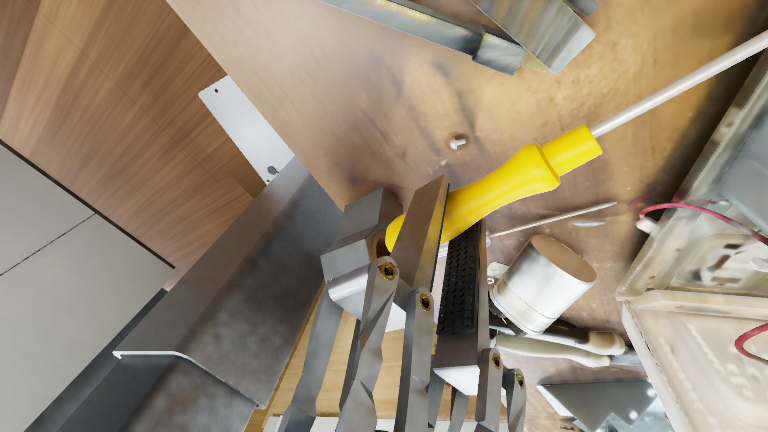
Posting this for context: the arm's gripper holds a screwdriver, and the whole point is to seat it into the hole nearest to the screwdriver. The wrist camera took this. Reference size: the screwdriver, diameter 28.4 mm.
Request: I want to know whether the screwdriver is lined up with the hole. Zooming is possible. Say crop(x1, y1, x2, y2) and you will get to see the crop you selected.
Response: crop(310, 110, 580, 380)
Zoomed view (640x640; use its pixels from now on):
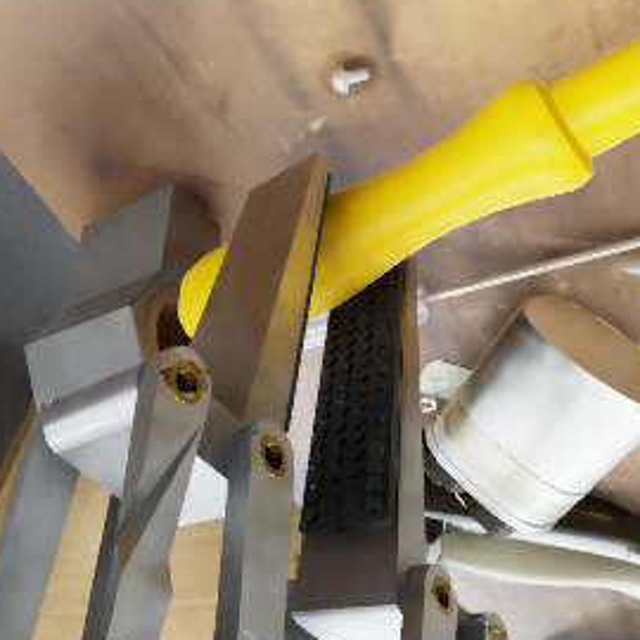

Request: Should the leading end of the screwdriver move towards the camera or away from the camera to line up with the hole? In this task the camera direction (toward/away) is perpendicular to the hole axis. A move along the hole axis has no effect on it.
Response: away

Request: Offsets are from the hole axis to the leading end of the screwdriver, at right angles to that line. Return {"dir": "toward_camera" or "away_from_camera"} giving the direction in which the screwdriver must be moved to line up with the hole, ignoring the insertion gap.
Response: {"dir": "away_from_camera"}

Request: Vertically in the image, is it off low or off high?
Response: High

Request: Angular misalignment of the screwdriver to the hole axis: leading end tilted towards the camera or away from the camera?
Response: away

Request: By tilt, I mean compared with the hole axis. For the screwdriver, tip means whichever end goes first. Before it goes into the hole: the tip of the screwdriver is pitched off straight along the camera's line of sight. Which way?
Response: Away from the lens

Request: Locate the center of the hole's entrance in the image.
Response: (190, 350)

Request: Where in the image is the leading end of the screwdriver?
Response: (196, 319)

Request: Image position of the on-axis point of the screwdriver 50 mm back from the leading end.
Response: (341, 240)

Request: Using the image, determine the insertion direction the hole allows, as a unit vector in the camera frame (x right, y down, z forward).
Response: [-0.80, 0.33, 0.50]

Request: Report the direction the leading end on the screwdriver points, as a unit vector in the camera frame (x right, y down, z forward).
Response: [-0.69, 0.44, 0.58]

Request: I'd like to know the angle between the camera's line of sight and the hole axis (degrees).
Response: 58.1°

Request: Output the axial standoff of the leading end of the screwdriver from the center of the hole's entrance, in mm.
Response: 10.3 mm

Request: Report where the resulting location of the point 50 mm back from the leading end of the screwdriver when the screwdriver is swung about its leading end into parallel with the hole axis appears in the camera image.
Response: (360, 262)

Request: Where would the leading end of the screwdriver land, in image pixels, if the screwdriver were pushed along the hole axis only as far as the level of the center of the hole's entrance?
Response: (167, 329)
